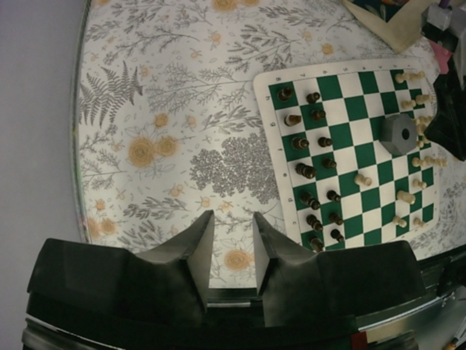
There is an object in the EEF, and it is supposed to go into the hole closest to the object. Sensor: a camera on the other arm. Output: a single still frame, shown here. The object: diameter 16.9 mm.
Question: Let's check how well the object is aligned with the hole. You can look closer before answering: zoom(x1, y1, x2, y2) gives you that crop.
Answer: zoom(350, 80, 450, 180)
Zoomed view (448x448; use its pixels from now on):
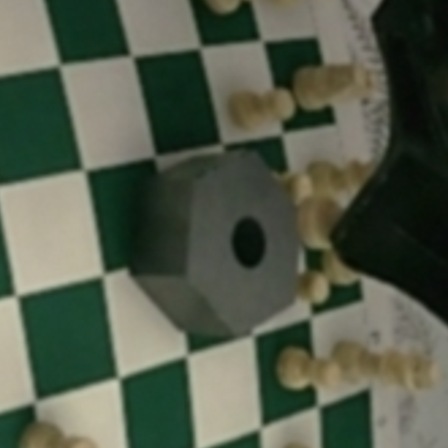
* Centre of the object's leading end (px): (312, 221)
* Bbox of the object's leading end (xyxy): [295, 194, 328, 247]
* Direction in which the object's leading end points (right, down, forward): [0.01, -0.16, 0.99]
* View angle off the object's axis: 47°
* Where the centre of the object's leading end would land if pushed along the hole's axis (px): (254, 222)
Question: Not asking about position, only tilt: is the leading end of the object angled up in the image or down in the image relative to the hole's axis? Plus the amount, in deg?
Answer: Up, 1°
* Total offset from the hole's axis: 7.6 mm
